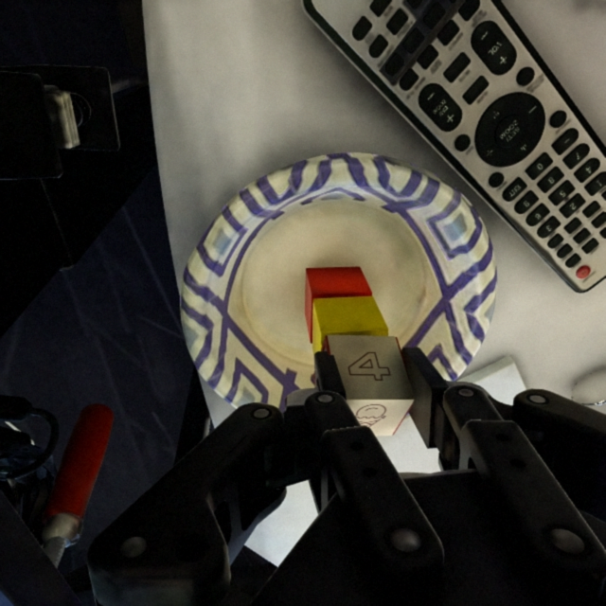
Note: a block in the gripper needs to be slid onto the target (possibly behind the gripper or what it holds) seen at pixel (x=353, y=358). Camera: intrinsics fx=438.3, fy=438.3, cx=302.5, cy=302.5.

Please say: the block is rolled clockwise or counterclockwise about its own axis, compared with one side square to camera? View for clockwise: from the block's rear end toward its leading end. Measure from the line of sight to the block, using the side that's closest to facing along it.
clockwise
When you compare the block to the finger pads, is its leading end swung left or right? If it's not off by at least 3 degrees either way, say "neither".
neither
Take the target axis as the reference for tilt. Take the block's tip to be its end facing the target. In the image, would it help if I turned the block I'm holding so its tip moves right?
No
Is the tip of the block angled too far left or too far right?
Too far right
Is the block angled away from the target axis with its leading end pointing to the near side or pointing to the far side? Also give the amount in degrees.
near side, 15 degrees
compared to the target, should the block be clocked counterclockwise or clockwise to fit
counterclockwise
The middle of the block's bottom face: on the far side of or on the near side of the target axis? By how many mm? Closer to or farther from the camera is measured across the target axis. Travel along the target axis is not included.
near side, 6.2 mm
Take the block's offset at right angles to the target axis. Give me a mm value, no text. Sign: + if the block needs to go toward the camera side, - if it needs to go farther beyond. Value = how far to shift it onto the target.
-6.2
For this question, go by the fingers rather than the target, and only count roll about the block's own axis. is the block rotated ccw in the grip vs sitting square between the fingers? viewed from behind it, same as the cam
no
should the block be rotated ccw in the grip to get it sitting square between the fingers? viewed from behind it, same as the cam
yes
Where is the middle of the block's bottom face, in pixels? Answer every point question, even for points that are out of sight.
x=353, y=356
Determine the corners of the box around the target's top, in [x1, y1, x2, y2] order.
[319, 329, 389, 386]
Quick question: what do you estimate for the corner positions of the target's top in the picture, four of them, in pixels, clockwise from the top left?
x=320, y=333, x=389, y=329, x=383, y=382, x=319, y=386
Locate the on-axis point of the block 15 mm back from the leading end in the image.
x=359, y=387
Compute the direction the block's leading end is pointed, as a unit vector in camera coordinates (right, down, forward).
[-0.10, -0.73, 0.68]
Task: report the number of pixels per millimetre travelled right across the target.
2.3
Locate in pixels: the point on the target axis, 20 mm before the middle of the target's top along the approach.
x=363, y=390
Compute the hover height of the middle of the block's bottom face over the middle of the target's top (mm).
5.6 mm
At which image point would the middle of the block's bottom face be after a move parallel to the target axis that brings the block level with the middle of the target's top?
x=350, y=348
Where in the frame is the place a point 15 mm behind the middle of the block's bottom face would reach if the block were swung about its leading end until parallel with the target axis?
x=360, y=379
